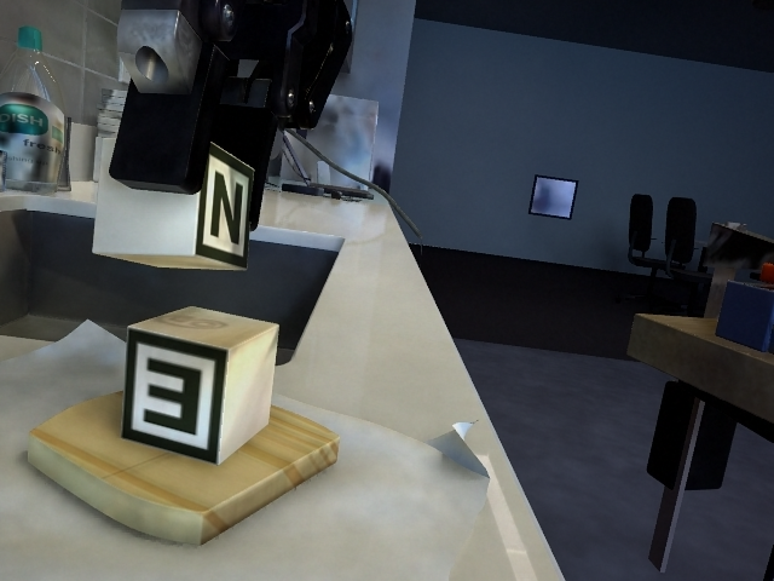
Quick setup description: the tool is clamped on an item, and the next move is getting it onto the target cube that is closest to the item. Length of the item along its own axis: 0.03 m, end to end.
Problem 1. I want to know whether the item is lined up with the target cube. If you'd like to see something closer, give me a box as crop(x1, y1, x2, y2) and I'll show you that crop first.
crop(0, 30, 440, 470)
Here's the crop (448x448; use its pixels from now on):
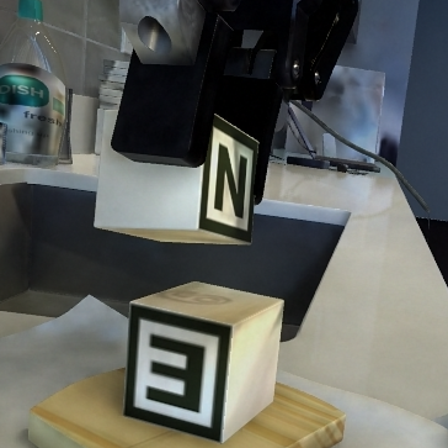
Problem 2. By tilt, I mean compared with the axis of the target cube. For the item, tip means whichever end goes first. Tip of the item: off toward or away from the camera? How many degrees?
Toward, 16°
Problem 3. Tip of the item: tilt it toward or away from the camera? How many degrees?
Away, 16°
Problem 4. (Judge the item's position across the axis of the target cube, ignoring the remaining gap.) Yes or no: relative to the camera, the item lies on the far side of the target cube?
Yes
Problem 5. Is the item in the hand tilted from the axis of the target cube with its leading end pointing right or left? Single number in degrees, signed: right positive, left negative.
0
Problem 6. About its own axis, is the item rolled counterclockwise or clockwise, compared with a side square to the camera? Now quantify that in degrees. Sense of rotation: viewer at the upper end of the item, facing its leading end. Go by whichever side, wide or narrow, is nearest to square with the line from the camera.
Clockwise, 33°
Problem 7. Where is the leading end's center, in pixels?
(177, 236)
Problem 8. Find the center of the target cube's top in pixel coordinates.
(211, 300)
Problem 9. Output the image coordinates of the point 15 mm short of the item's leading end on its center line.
(182, 182)
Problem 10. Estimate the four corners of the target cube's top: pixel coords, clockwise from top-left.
(126, 300), (194, 280), (286, 299), (233, 324)
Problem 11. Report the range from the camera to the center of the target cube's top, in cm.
17.0 cm
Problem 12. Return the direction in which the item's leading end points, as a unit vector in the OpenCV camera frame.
[-0.06, 1.00, -0.08]
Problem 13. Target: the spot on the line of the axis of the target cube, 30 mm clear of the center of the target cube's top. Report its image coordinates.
(221, 186)
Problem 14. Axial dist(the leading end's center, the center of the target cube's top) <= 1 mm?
No
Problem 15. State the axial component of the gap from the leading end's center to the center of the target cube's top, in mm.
14 mm
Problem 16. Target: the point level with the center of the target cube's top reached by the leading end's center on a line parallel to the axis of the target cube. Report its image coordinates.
(173, 287)
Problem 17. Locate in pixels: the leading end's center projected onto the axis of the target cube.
(216, 247)
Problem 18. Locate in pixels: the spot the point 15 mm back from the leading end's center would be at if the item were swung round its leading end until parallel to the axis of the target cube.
(181, 181)
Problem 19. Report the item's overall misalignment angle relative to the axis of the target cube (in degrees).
16°
